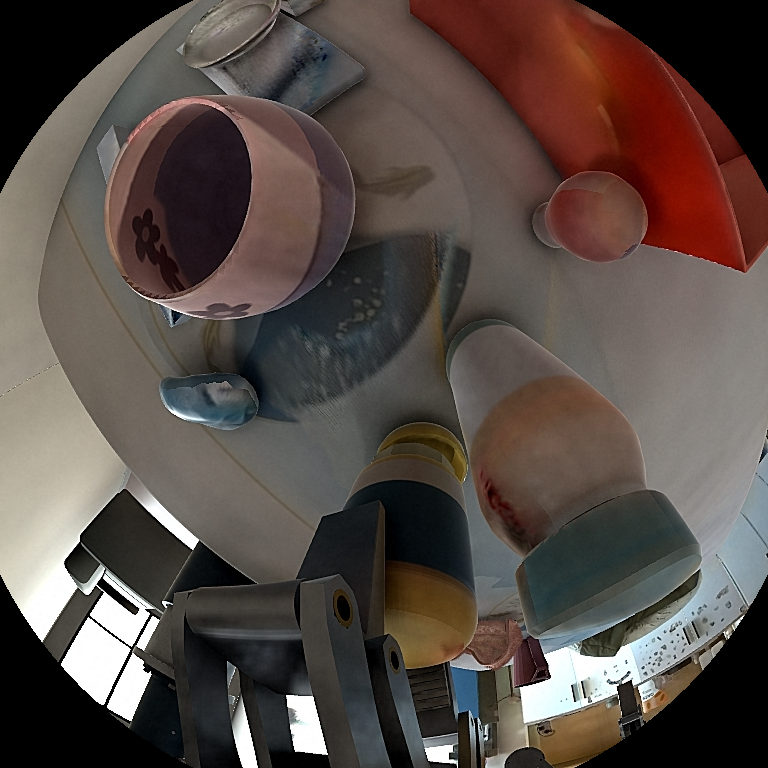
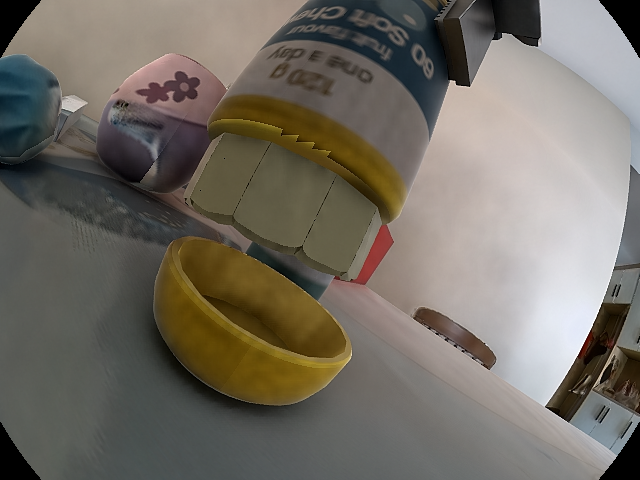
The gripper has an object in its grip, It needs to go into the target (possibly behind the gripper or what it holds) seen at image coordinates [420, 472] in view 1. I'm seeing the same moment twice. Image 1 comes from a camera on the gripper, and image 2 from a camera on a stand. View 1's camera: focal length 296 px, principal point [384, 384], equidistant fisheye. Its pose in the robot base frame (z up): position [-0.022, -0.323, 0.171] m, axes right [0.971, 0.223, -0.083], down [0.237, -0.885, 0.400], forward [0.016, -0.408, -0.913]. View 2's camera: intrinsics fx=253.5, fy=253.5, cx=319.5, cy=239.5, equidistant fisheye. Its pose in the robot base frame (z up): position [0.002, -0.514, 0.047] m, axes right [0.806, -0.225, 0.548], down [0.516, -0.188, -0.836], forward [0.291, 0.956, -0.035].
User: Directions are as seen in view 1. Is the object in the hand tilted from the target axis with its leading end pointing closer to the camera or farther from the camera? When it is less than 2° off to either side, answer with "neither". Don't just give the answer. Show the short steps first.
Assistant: If it were straight, the object would be seen about 42° from end-on
It's seen about 34° from end-on
Its back end leans 42 - 34 = 8° closer to the camera, so its leading end points farther from the camera
=> farther

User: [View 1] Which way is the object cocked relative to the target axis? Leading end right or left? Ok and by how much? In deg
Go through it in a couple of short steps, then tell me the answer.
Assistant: Leading end at [410, 480]
50 mm back along its center line: [402, 538]
If it were straight, that would be at [409, 547]
The difference has a component of 6.5 px left
At about 2.11 px/mm, that's 6.5 / 2.11 = 3.1 mm
Its back end leans asin(3.1 / 50) = 4° that way, so its leading end points right
=> 4° right

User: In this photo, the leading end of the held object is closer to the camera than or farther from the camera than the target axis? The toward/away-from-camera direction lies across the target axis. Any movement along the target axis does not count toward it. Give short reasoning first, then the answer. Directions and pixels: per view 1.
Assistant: View 1: leading end at [410, 480], target at [420, 472]
View 2: leading end at [267, 241], target at [266, 291]
Let g be the gap along the axis, d the offset away from view 1's camera, and s the offset to the right in view 1
s ≈ -6.3 mm
In view 1 it looks 4.7 mm out along the axis: 0.65 g + 0.76 d + 0.02 s = 4.7
In view 2 it looks 12.1 mm out along the axis: 0.95 g - 0.27 d + 0.16 s = 12.1
Solving: g = 12.6 mm, d = -4.4 mm
=> closer
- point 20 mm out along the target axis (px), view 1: [421, 494]
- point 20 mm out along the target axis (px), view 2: [303, 234]
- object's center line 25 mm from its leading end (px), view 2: [304, 166]
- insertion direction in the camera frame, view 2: [-0.55, 0.84, 0.04]
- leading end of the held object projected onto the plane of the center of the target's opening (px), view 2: [245, 277]
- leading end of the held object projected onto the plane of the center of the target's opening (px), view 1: [411, 467]
